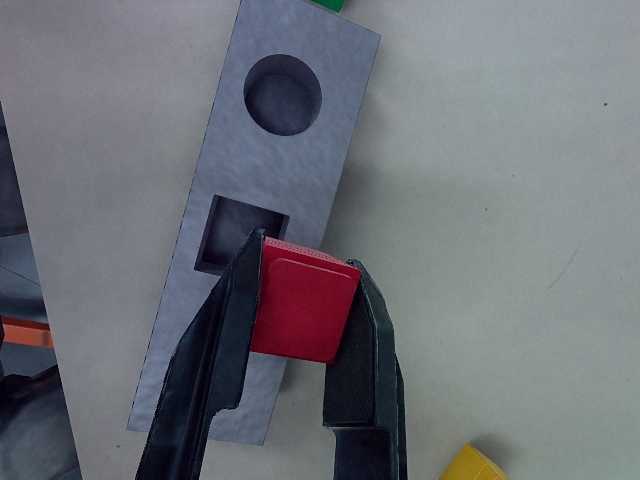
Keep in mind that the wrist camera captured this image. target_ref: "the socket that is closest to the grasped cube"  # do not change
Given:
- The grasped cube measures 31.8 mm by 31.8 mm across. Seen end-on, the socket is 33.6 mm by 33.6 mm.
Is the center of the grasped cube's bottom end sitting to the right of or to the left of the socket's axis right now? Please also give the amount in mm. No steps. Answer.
14 mm right
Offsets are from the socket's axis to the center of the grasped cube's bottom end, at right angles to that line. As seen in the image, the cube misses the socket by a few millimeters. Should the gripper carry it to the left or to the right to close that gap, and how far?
To the left, 14 mm
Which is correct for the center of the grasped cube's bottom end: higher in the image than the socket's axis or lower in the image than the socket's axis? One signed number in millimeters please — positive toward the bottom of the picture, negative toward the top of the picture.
14
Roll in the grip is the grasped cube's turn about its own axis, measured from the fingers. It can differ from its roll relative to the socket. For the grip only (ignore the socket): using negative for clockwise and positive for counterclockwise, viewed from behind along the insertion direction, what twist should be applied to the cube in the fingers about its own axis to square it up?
-2°
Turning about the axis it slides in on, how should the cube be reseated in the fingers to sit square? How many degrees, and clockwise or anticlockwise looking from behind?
2 degrees clockwise
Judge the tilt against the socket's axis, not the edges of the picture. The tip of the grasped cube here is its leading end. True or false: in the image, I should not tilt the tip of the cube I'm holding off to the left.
True
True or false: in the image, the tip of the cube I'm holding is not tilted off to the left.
False
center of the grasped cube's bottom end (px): (278, 279)
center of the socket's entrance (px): (242, 242)
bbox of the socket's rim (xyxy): [193, 193, 290, 287]
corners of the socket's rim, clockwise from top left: (213, 193), (290, 215), (269, 287), (193, 270)
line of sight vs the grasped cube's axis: 17°
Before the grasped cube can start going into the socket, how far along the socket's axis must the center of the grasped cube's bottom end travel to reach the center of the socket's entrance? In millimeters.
Hard to tell when looking along the axis: roughly 7 to 23 mm. A side view would help.
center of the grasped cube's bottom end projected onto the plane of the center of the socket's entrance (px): (276, 273)
